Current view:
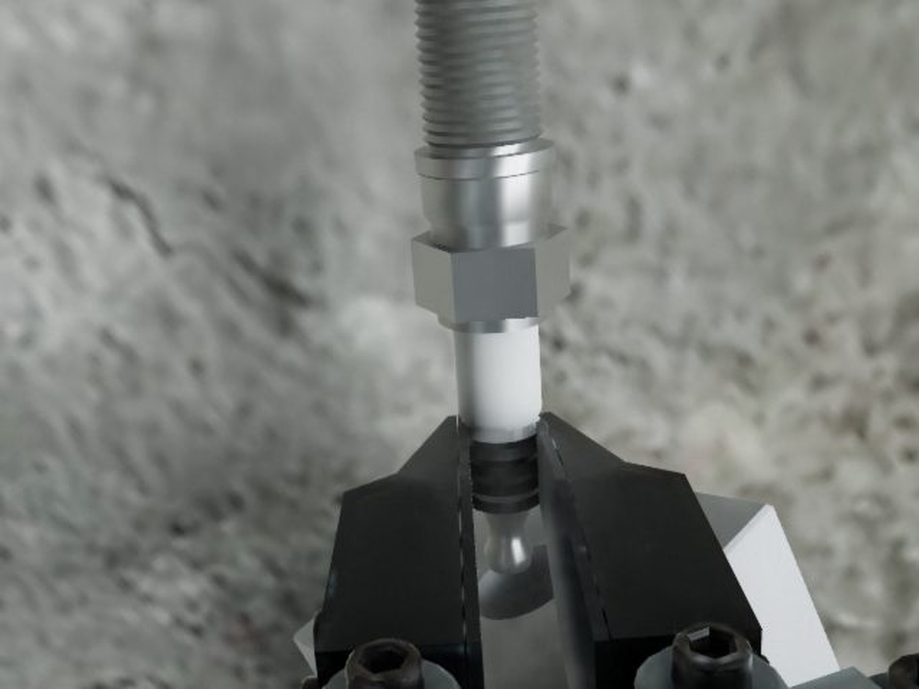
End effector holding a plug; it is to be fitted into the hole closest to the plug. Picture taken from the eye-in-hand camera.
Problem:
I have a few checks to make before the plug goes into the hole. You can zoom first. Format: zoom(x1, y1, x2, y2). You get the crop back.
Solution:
zoom(140, 149, 680, 689)
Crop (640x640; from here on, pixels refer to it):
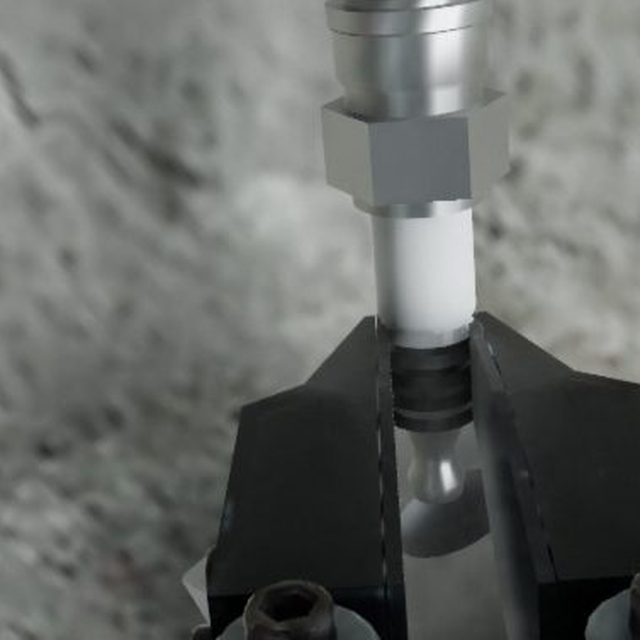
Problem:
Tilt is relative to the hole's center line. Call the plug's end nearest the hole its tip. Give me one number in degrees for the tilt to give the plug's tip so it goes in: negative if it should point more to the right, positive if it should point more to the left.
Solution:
-20.7°
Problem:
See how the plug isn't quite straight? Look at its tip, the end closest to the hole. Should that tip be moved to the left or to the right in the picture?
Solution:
Right
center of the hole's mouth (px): [453, 511]
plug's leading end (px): [437, 490]
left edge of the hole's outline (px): [393, 543]
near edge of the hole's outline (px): [470, 544]
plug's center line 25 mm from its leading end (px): [424, 279]
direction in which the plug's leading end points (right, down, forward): [0.07, 0.94, 0.33]
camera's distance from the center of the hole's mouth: 14.1 cm
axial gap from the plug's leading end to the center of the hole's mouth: 3.6 mm
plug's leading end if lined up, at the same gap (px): [440, 486]
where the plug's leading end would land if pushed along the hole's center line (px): [450, 516]
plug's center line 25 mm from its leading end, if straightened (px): [339, 300]
